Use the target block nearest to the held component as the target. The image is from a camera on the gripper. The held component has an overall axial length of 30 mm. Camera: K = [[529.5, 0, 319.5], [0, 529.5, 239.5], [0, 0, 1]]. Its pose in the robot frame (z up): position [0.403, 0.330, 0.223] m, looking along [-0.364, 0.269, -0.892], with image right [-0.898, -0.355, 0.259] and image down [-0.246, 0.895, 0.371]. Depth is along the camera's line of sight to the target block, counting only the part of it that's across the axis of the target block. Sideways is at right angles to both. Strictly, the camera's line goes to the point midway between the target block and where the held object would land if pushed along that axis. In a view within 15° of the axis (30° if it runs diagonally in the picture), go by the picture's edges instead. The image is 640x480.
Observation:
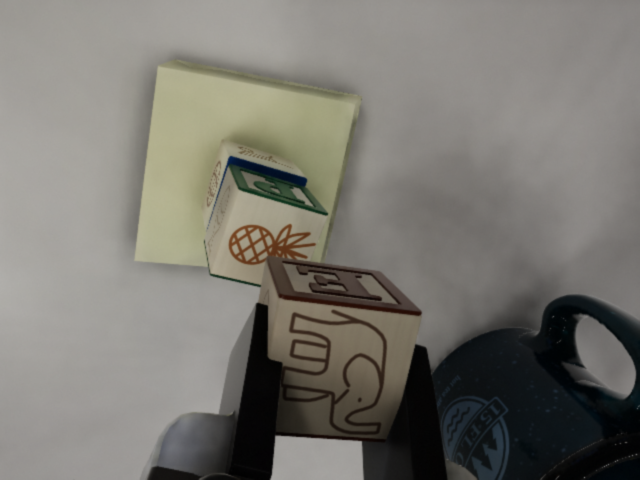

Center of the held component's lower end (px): [313, 318]
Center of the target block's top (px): [269, 244]
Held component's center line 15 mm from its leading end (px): [325, 343]
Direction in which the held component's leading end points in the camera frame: [-0.18, -0.23, 0.96]
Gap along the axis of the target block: 0.0374 m
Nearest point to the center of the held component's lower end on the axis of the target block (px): [296, 302]
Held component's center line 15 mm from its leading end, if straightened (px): [330, 352]
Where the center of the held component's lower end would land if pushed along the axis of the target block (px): [284, 259]
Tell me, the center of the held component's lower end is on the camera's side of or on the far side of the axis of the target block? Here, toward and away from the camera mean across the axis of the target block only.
Far side
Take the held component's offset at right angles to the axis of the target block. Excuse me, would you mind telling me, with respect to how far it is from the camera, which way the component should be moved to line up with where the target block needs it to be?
Nearer the camera
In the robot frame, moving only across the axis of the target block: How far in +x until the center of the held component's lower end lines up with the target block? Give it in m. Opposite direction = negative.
0.0061
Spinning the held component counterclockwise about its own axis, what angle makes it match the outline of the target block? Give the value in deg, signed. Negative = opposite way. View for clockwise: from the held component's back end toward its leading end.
-9
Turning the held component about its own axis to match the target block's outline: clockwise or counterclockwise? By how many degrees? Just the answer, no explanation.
Clockwise, 9 deg
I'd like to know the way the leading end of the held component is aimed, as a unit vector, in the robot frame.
[-0.13, 0.12, -0.98]
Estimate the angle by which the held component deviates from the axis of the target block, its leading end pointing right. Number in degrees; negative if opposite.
1
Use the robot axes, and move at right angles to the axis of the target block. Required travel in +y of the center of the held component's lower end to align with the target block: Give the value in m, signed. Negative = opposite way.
-0.0035
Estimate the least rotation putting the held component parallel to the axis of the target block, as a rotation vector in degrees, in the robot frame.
[-7, -7, 0]
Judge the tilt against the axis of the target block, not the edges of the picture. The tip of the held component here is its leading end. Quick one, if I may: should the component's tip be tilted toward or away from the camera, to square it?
Toward
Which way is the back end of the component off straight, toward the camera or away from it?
Toward the camera, by 10°.
